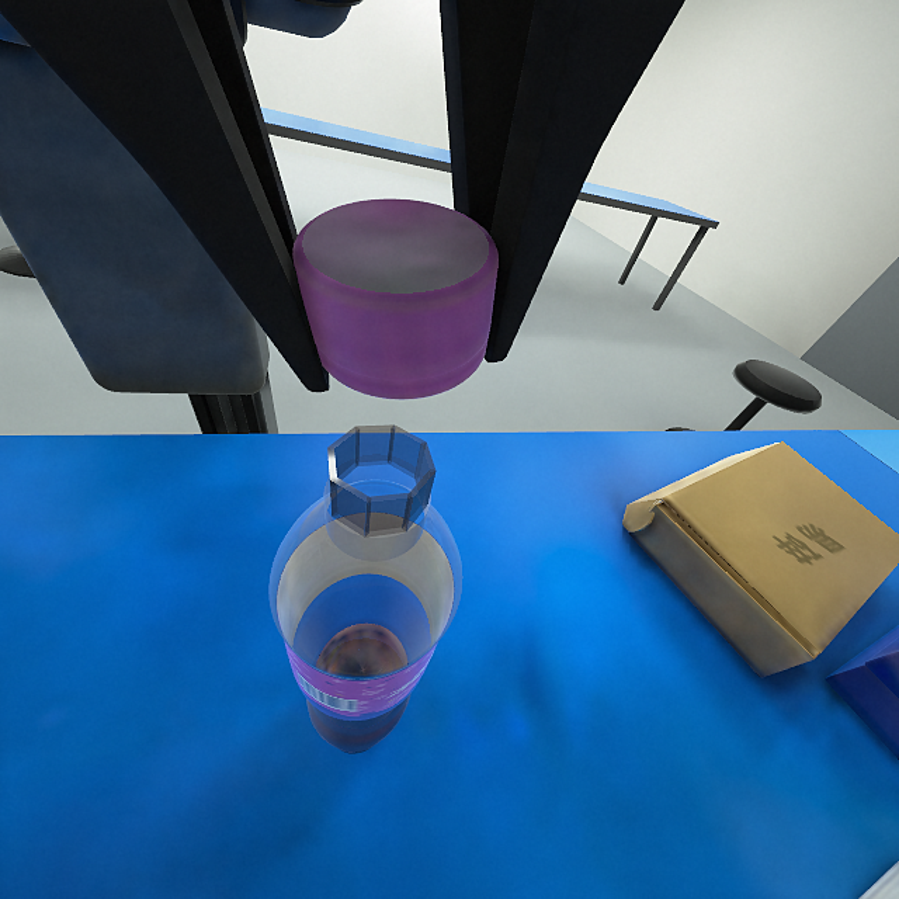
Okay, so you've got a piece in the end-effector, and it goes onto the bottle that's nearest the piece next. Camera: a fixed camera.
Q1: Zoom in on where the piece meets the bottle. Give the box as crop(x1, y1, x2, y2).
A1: crop(250, 150, 650, 550)
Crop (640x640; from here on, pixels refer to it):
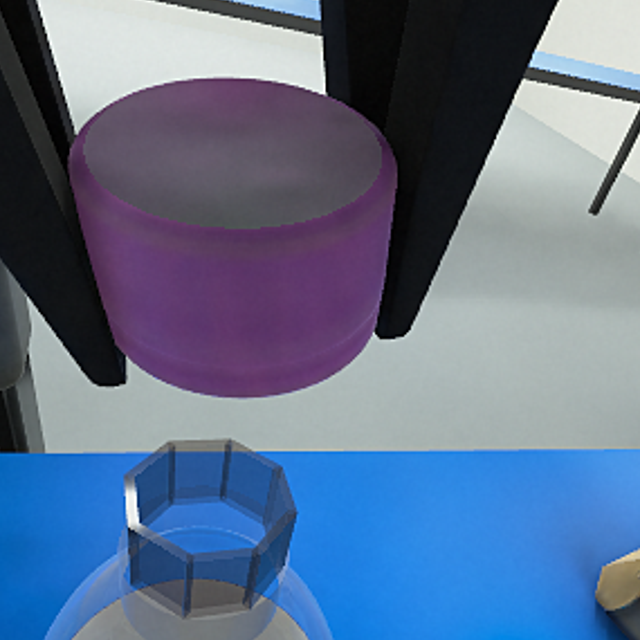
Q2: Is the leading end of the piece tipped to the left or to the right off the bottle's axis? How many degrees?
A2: 7.6° right
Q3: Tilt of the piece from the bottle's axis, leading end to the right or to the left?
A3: Right
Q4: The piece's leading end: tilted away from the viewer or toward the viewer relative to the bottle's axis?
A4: Away
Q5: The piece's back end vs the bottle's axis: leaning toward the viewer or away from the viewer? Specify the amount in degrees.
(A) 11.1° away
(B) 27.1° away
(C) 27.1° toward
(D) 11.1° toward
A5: D
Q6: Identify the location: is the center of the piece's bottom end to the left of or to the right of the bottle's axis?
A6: Right
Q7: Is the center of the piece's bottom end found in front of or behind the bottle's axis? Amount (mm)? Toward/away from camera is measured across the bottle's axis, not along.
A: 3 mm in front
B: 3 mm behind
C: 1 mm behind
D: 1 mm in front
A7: B
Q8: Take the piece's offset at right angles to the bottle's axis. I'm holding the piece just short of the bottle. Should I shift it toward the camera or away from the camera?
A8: I should shift it toward the camera.
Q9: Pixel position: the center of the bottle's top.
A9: (211, 493)
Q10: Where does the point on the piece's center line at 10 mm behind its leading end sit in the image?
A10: (240, 217)
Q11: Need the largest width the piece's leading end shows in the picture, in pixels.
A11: 271
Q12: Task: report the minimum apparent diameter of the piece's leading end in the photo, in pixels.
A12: 178
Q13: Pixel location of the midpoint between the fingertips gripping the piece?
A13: (250, 342)
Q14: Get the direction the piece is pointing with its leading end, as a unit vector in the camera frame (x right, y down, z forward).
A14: [-0.07, 0.57, 0.82]
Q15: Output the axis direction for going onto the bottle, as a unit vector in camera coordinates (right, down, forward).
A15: [-0.19, 0.70, 0.68]
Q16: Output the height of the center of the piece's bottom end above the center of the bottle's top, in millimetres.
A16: 28
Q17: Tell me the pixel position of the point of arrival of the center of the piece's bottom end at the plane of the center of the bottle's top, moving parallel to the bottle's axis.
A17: (223, 478)
